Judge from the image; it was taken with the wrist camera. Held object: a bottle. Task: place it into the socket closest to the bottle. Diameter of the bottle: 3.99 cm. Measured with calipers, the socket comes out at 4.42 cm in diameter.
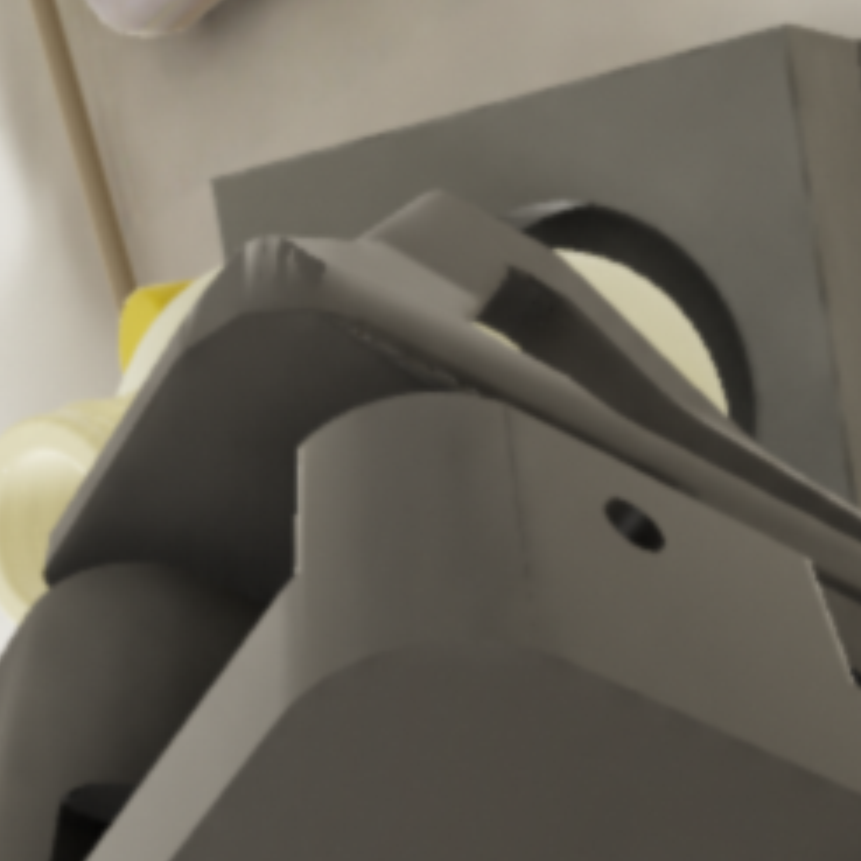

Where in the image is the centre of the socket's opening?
(561, 411)

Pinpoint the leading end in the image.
(566, 440)

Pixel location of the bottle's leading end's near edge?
(733, 406)

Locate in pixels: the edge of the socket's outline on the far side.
(396, 447)

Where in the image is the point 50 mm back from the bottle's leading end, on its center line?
(262, 494)

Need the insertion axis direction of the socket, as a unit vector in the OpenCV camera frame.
[0.54, -0.14, 0.83]

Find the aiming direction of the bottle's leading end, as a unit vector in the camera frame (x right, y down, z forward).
[0.55, -0.12, 0.82]

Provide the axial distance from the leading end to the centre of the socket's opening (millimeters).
1.2 mm

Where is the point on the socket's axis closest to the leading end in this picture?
(556, 412)

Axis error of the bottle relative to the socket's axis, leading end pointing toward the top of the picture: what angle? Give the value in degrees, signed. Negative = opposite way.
-1
